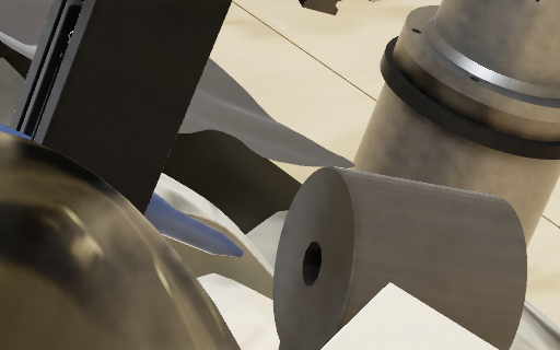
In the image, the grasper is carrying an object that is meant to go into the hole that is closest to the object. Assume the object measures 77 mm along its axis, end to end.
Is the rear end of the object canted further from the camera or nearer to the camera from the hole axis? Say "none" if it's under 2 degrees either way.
Nearer

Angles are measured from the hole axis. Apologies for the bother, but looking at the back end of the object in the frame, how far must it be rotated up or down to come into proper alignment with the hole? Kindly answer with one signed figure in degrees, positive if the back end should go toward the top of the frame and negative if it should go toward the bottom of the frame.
-13°

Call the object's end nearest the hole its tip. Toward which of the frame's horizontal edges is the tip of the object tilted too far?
Toward the bottom edge

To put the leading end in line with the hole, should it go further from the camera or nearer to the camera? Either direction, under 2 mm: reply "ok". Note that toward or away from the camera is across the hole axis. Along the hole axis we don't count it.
Further

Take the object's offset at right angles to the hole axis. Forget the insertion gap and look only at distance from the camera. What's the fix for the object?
Move it away from the camera.

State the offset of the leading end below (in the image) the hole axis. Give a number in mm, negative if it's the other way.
+0.4

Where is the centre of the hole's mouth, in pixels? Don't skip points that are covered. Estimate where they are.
[311, 263]

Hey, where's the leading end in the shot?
[241, 253]

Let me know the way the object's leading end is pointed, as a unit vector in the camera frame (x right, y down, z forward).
[0.80, 0.38, 0.46]

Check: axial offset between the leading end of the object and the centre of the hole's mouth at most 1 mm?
No

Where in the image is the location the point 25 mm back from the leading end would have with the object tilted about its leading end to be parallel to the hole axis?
[144, 238]

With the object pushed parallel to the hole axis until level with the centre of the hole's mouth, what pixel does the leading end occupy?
[322, 266]

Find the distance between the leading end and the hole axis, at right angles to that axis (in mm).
6.7 mm
